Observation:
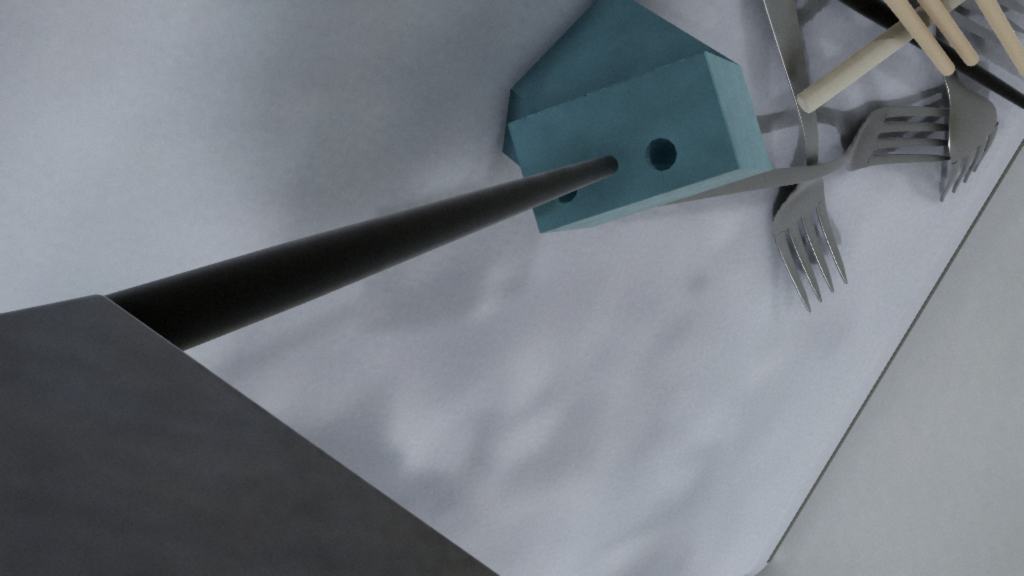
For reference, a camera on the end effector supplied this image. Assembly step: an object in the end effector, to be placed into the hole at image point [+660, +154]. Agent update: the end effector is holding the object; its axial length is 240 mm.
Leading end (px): (609, 165)
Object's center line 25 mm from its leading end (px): (577, 175)
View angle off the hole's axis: 15°
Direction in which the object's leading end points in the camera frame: [0.32, -0.18, 0.93]
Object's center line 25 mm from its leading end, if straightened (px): (571, 163)

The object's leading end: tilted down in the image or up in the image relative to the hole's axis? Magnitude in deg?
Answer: 5° up

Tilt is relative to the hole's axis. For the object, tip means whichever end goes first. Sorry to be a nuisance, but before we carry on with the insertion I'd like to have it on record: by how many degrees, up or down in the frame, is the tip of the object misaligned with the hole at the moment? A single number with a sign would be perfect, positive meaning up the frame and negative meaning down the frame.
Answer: +5°

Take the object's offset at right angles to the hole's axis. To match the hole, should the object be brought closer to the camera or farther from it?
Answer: Closer

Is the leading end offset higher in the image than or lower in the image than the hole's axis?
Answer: Lower

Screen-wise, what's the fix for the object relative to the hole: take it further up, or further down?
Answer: Take it further up on the screen.

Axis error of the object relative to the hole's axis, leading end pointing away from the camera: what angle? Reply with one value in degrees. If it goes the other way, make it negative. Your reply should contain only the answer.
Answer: 3

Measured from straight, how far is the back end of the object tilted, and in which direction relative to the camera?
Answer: 3°, toward the camera
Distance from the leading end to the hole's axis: 8.9 mm
